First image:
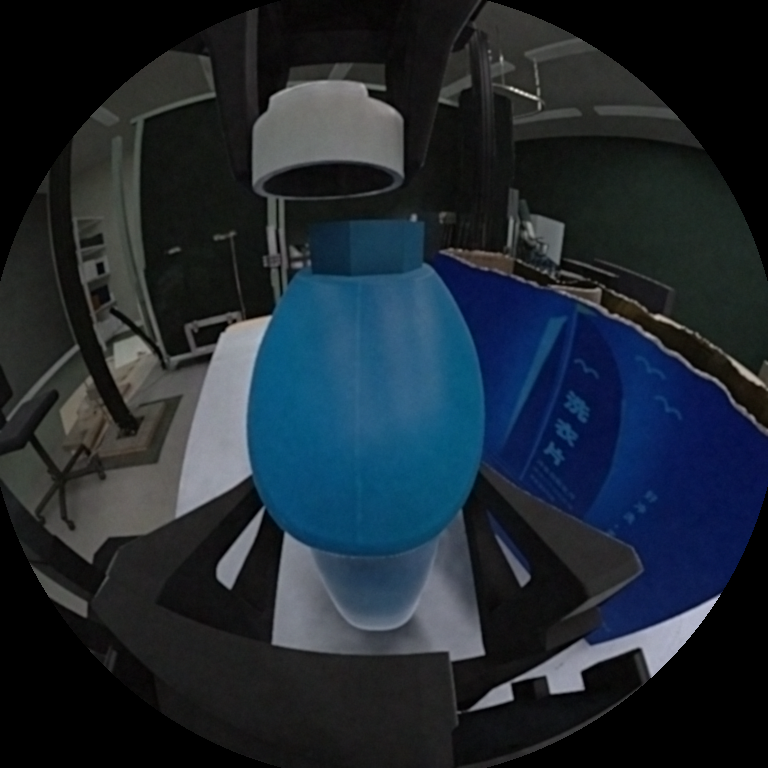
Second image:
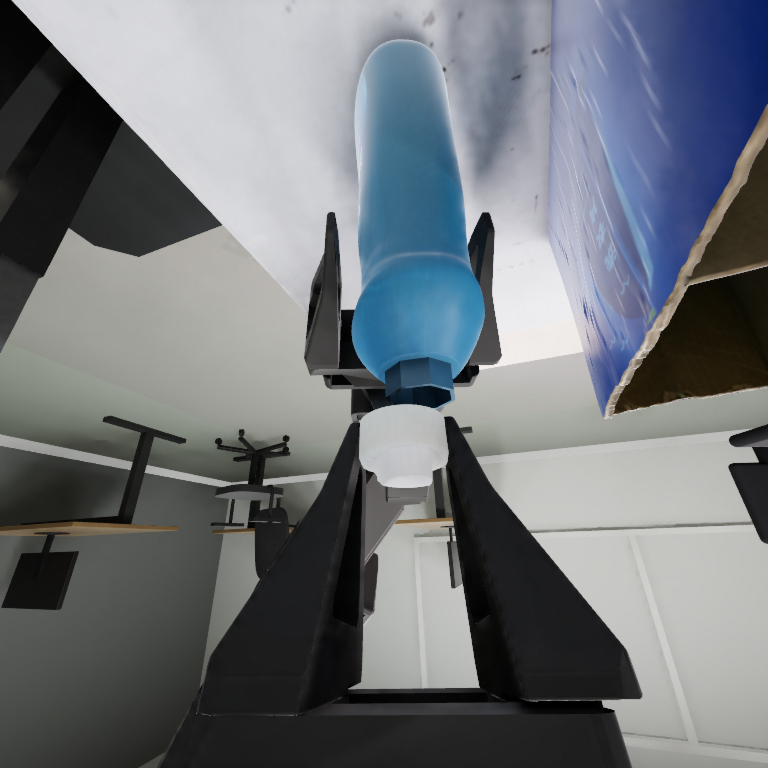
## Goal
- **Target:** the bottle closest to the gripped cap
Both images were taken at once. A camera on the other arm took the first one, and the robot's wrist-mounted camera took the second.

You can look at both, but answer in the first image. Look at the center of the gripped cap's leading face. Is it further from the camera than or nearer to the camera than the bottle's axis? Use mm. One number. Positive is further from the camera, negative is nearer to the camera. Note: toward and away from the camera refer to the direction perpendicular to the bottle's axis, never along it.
-2
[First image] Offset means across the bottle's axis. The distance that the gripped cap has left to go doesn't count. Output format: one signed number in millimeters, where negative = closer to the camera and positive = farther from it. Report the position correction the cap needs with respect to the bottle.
2
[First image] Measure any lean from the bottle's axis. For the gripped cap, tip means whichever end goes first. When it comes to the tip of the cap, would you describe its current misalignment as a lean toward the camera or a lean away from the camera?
Toward
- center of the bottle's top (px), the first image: [363, 221]
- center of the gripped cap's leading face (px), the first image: [328, 184]
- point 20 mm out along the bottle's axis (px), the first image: [362, 139]
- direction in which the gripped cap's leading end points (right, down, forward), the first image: [0.01, 0.89, 0.46]
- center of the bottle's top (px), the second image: [420, 398]
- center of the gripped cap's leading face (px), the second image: [402, 424]
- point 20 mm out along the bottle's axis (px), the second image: [425, 451]
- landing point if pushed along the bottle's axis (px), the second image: [401, 402]
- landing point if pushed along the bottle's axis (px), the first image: [329, 222]
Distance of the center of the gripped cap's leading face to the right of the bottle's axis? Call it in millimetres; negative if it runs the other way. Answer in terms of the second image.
-7
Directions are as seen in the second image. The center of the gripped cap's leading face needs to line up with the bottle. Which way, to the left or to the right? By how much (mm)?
right, 7 mm
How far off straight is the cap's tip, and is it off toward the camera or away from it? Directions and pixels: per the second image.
6°, away from the camera
